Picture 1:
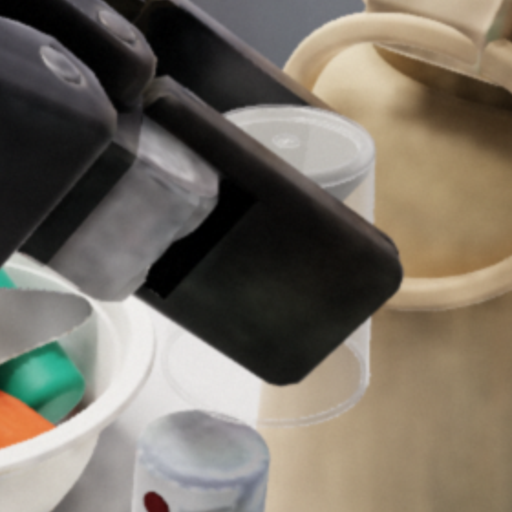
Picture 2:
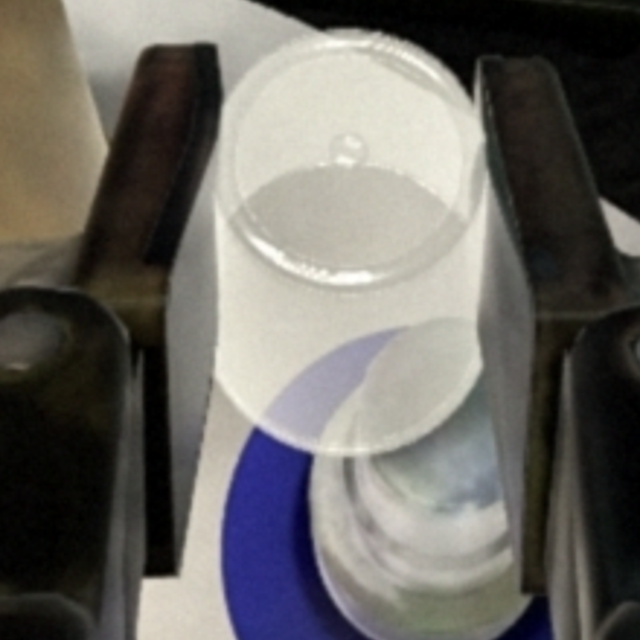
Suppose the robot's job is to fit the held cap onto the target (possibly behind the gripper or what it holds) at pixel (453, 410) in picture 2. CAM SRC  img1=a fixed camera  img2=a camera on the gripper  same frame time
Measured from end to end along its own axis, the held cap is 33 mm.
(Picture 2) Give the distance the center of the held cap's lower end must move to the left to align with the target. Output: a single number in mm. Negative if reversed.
-10.8
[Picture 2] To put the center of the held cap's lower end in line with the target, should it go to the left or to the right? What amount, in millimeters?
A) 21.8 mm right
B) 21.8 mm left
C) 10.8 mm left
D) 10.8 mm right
D
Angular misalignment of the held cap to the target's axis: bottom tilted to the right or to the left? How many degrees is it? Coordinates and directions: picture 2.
Left, 0.3°
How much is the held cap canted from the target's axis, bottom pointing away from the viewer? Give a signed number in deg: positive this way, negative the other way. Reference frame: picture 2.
0.7
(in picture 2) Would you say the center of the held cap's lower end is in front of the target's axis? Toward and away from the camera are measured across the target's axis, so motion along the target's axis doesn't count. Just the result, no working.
No
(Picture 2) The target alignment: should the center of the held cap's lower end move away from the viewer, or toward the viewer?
Toward
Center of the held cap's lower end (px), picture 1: (263, 367)
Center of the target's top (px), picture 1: (202, 447)
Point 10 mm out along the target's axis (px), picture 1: (208, 384)
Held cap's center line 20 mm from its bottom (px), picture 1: (277, 235)
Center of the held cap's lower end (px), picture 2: (346, 298)
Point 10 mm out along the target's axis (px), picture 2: (460, 377)
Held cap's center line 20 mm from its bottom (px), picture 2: (347, 216)
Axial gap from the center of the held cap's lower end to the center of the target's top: 6.2 mm
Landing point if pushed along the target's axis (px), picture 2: (346, 321)
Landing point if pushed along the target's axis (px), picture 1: (259, 404)
